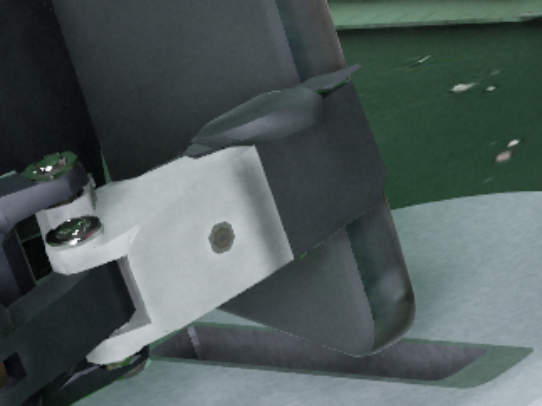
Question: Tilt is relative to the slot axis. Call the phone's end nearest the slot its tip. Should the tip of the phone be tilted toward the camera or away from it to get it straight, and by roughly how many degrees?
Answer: Toward the camera, 3°
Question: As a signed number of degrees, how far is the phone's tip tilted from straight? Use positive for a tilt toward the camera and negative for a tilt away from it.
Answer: -3°
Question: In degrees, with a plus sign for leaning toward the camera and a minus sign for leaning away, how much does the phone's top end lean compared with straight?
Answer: +3°
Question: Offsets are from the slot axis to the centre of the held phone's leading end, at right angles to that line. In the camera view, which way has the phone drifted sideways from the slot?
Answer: To the left
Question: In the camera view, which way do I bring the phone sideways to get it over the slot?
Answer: To the right
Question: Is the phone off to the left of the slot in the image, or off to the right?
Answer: It's off to the left.
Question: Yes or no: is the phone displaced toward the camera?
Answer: No
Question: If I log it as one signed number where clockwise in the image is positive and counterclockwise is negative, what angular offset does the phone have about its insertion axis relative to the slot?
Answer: 10°
